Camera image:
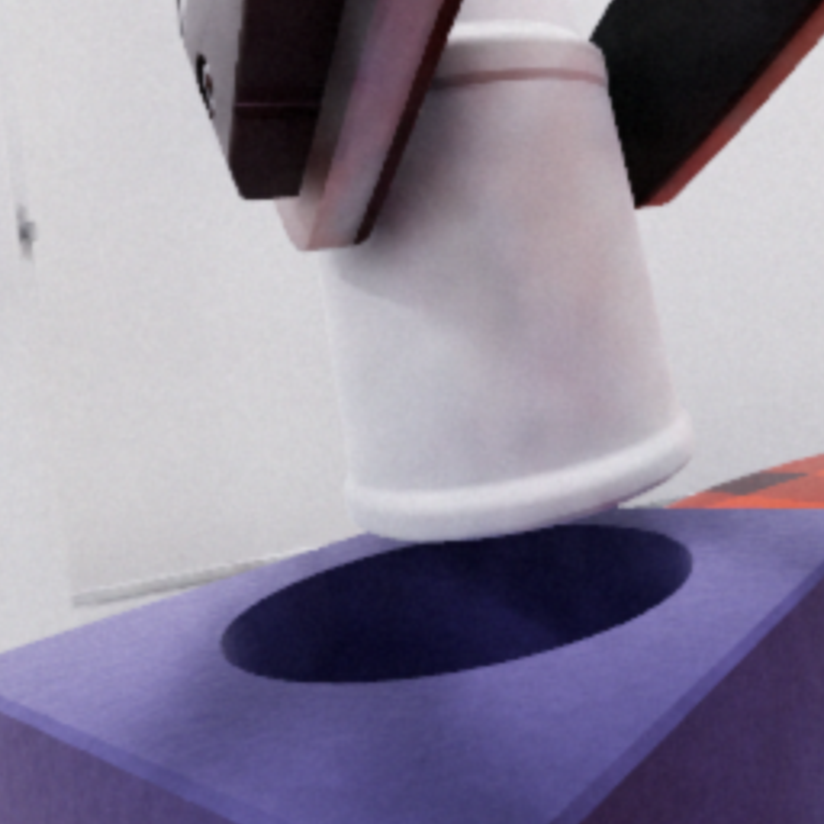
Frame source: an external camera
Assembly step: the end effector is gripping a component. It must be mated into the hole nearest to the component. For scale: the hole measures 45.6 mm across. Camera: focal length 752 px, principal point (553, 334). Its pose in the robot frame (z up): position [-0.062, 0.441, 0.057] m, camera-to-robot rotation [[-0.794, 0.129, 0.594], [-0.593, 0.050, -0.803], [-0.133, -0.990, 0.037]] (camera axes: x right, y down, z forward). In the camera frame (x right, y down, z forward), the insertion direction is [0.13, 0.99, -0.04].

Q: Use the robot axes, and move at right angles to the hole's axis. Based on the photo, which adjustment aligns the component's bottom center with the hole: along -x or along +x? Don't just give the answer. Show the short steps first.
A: Move right ≈ -7.9 mm, along [-0.74, -0.68, 0.00]
Move farther from the camera ≈ -17.5 mm, along [0.68, -0.74, 0.00]
x: -7.9 × -0.74 + -17.5 × 0.68 = -6.1 mm
Final answer: -x

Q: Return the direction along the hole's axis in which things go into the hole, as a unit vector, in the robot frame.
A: [0.00, 0.00, -1.00]

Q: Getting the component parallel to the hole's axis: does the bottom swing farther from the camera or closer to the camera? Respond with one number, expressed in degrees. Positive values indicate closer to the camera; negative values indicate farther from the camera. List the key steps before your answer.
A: If it were straight, the component would be seen about 82° from end-on
It's seen about 74° from end-on
Its tail end leans 82 - 74 = 8° closer to the camera, so its bottom points farther from the camera
Final answer: +8

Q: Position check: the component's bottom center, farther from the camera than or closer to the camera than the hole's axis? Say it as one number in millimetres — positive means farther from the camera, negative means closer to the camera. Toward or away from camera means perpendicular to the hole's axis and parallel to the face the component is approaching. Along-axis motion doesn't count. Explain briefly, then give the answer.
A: Bottom at (524, 472), hole at (466, 582)
Gap along the axis ≈ 7.5 mm
Pushed straight in, it lands at (532, 532)
Its miss has a component of 37.8 px farther from the camera
Scale that way ≈ 2.15 px/mm
Offset = 37.8 / 2.15 = 17.6 mm
Final answer: +17.6

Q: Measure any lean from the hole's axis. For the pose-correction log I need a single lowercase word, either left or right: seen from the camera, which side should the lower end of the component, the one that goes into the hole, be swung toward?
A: left

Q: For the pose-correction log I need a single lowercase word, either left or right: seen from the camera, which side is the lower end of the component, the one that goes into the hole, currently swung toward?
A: right

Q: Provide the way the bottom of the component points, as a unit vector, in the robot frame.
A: [0.05, -0.14, -0.99]

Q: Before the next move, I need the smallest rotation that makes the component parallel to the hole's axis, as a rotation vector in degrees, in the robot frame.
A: [8, 3, 0]

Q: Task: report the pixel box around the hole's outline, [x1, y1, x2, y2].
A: [220, 524, 692, 683]

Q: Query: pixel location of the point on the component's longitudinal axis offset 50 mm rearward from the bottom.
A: (447, 67)

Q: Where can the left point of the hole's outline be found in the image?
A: (232, 620)

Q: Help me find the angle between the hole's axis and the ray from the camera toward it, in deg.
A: 75°

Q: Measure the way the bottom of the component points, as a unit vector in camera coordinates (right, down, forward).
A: [0.18, 0.98, 0.10]

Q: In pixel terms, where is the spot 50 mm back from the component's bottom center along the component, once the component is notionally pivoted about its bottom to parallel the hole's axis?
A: (472, 81)
